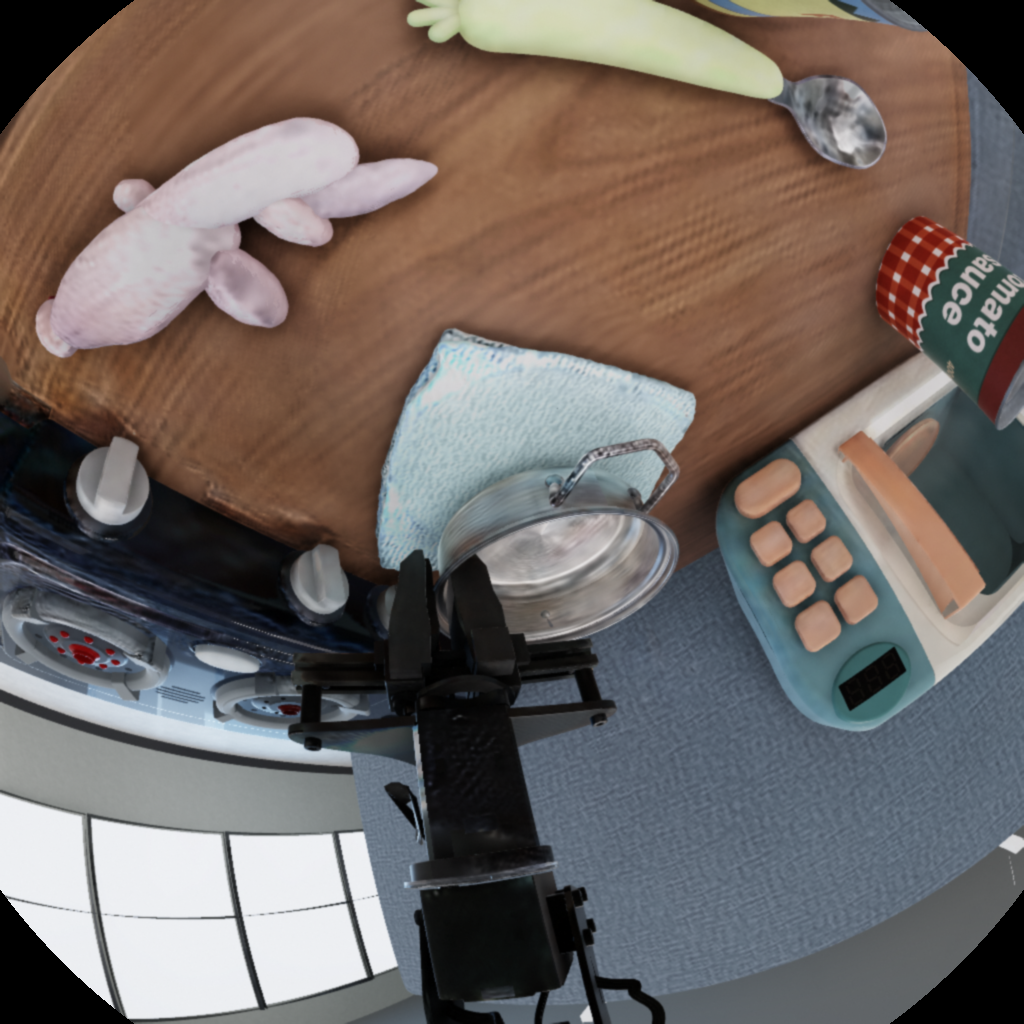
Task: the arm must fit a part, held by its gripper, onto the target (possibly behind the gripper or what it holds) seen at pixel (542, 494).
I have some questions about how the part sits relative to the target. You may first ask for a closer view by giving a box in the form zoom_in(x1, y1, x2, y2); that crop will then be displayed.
zoom_in(320, 200, 840, 720)
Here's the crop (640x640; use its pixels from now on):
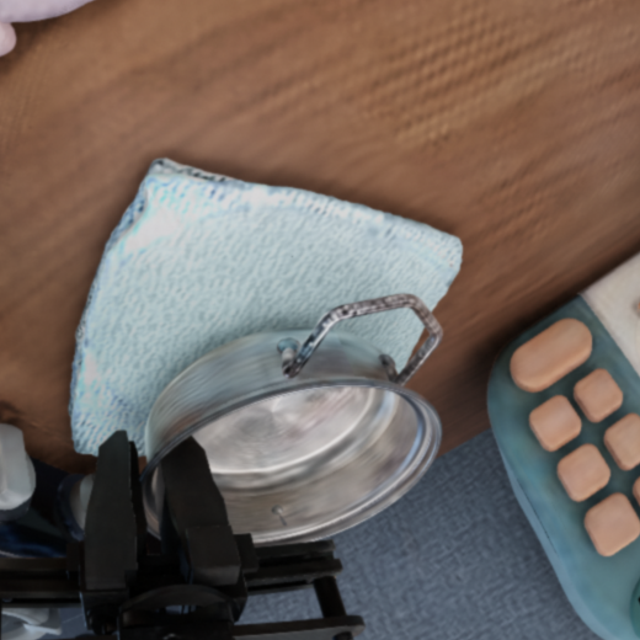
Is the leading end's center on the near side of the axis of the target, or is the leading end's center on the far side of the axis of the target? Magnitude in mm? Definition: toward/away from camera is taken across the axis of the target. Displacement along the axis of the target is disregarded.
16.1 mm to the far side
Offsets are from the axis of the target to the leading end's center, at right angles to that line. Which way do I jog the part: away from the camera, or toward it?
toward
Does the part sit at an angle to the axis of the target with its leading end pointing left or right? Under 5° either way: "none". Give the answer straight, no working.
none
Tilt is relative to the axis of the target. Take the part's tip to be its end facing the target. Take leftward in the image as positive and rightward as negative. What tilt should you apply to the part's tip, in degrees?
3°
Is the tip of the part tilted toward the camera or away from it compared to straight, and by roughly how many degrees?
Away from the camera, 2°
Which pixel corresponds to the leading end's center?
(271, 410)
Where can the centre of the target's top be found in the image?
(273, 361)
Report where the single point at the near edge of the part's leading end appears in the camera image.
(240, 334)
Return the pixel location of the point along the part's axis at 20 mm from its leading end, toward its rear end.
(285, 457)
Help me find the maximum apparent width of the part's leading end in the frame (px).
234
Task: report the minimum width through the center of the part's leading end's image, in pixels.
139
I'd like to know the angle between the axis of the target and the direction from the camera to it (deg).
52
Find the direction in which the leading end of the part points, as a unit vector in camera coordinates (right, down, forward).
[-0.19, -0.75, 0.63]
